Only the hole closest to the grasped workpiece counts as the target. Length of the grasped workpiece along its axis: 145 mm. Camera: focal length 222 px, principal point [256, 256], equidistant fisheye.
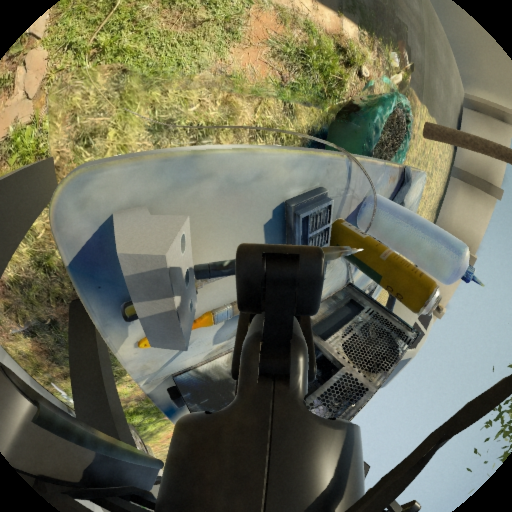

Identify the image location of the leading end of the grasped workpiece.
[194, 272]
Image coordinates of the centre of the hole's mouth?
[187, 277]
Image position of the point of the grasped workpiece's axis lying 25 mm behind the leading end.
[227, 268]
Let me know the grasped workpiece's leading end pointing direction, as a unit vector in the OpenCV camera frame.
[-0.98, 0.13, -0.17]
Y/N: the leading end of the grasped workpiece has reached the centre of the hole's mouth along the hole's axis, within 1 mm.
No
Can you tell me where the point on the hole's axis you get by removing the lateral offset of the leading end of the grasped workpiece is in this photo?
[193, 278]
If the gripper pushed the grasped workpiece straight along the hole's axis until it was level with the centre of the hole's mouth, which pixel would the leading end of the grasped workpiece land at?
[188, 272]
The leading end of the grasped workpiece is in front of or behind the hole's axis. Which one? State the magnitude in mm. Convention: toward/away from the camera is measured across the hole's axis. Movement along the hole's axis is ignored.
Hard to tell from this view: probably between 8.0 mm in front and 6.0 mm behind. I'd look again from closer, or from another side.
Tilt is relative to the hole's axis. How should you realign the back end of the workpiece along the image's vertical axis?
Tilt it down
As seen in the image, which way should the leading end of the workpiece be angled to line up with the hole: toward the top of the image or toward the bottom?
top
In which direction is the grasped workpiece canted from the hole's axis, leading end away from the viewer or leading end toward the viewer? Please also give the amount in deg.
5 deg toward
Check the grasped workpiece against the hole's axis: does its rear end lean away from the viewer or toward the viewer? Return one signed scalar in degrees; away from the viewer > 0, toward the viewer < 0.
5
